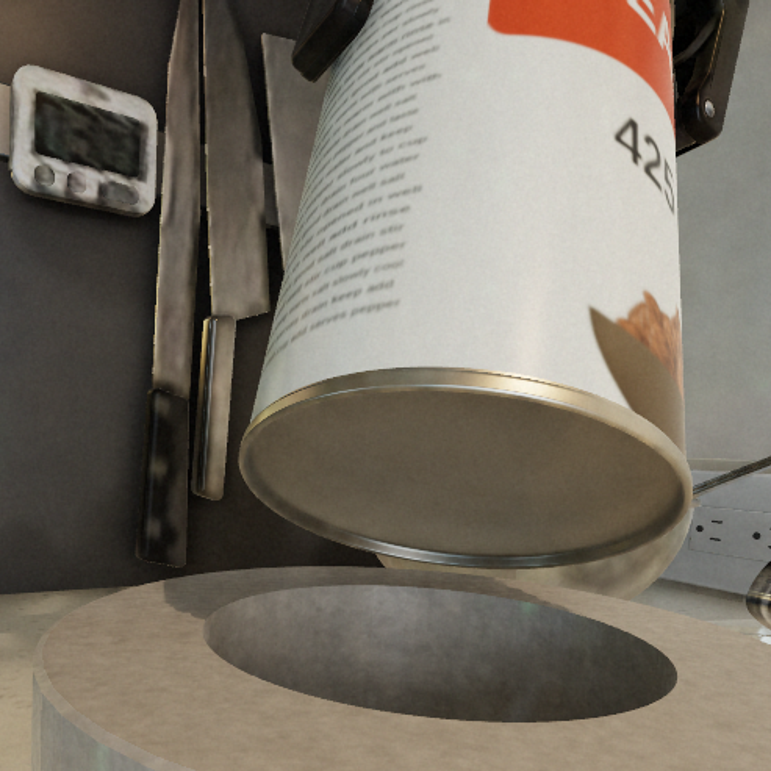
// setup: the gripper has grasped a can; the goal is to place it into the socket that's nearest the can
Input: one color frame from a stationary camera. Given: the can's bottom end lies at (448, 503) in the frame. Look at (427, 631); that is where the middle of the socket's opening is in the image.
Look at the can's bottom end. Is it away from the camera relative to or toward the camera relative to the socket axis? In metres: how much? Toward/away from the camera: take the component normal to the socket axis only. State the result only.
away, 0.005 m

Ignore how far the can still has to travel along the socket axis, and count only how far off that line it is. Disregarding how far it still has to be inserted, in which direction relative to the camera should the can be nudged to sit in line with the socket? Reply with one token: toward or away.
toward

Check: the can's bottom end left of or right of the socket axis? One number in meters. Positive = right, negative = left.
0.002

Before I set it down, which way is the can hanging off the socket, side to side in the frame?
Right

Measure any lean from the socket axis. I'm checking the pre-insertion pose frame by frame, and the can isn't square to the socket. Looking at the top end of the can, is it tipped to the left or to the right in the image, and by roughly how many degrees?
To the right, about 2°

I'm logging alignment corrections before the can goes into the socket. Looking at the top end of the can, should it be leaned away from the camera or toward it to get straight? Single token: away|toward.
toward
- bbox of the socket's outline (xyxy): [204, 585, 677, 721]
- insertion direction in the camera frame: [-0.05, 1.00, 0.08]
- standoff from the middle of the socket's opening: 0.022 m
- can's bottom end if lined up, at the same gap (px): (435, 504)
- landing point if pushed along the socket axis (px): (440, 625)
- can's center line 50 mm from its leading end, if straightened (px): (468, 209)
